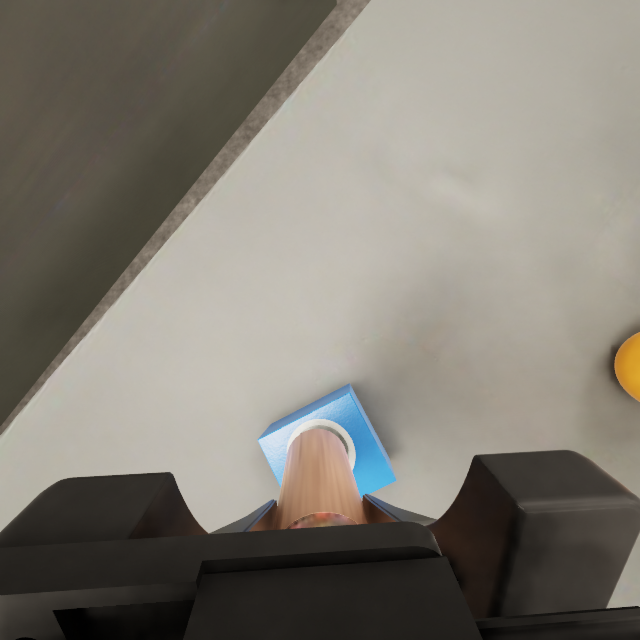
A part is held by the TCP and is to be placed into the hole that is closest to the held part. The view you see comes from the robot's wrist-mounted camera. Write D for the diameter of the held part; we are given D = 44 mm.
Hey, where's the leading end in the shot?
[316, 459]

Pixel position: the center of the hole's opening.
[320, 454]

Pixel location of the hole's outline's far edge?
[314, 482]

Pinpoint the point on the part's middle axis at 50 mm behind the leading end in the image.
[319, 500]

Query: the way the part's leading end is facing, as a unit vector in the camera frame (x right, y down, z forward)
[-0.04, 0.05, 1.00]

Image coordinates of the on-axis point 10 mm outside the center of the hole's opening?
[319, 459]

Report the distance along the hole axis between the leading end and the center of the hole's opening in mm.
18.3 mm

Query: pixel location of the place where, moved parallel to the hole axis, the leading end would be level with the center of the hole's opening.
[319, 448]

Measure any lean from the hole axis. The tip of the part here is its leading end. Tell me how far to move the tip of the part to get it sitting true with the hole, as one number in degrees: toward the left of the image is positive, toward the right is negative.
-8°

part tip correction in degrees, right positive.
8

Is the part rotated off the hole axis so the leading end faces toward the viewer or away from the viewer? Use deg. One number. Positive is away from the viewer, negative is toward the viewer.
+2

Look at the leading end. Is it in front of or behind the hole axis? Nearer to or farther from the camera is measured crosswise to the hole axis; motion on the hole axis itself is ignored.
in front

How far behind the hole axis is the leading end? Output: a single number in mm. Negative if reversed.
-3.7

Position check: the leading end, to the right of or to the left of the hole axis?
left

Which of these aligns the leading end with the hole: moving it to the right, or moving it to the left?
right
